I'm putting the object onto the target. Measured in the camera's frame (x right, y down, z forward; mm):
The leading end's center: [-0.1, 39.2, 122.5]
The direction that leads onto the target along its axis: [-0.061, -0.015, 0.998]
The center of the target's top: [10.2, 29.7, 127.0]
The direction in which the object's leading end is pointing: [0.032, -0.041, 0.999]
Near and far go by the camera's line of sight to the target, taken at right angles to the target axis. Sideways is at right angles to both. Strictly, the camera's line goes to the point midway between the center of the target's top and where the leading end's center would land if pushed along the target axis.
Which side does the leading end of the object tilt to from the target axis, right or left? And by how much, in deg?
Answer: 5.5 degrees right
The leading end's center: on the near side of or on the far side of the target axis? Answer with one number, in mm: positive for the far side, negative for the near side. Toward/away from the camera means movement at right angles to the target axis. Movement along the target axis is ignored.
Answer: 5.4
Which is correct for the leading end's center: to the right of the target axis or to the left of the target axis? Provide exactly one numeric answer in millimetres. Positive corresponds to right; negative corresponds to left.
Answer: -13.0
